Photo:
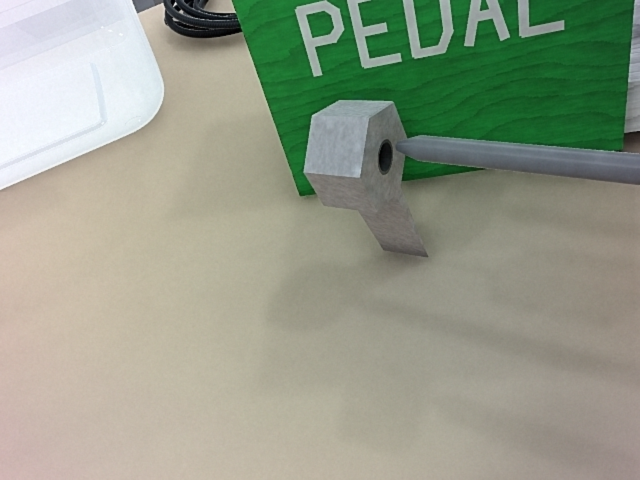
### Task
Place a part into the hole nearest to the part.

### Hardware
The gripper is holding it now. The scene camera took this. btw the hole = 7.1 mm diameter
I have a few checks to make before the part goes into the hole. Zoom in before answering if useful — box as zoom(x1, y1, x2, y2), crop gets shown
zoom(360, 50, 540, 230)
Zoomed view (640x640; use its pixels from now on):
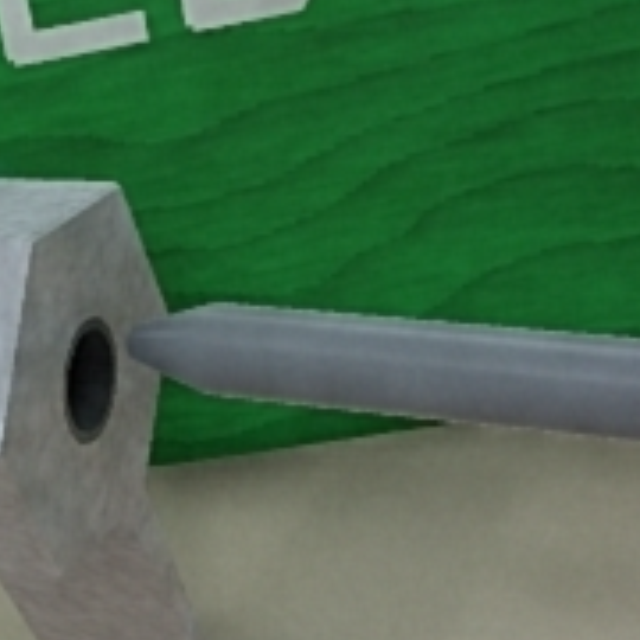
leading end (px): [131, 340]
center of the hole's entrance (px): [90, 380]
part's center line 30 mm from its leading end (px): [579, 384]
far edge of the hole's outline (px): [112, 381]
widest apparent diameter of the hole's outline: 105 px
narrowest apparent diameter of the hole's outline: 45 px
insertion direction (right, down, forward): [-0.85, -0.14, 0.51]
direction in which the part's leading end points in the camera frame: [-0.82, -0.17, 0.54]
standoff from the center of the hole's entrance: 3 mm
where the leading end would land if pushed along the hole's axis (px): [95, 338]
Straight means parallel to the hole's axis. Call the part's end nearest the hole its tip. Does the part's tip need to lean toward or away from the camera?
It needs to lean toward the camera.
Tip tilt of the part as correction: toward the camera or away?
As correction, the tip should be tilted 3° toward the camera.
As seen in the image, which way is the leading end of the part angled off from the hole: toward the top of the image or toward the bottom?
top
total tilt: 3°
